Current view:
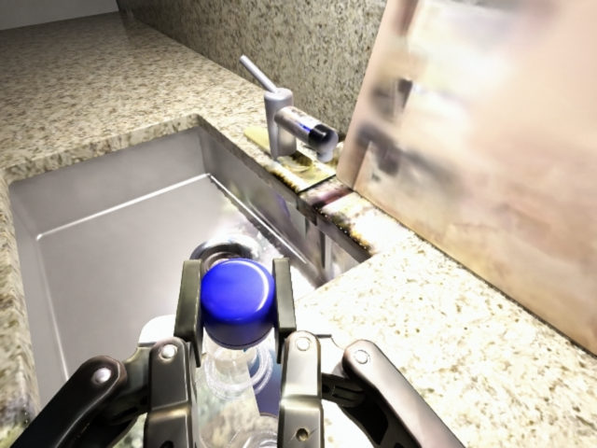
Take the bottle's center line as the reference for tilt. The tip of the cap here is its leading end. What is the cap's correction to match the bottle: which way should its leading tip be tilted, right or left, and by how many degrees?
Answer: Right, 3 degrees
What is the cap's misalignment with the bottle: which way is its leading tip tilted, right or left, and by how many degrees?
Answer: Left, 3 degrees
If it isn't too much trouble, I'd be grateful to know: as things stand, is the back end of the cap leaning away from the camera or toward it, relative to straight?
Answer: Toward
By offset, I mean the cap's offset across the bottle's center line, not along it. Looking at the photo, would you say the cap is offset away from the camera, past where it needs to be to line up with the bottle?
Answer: No
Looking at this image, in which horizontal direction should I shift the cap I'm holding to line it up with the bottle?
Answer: To the left.
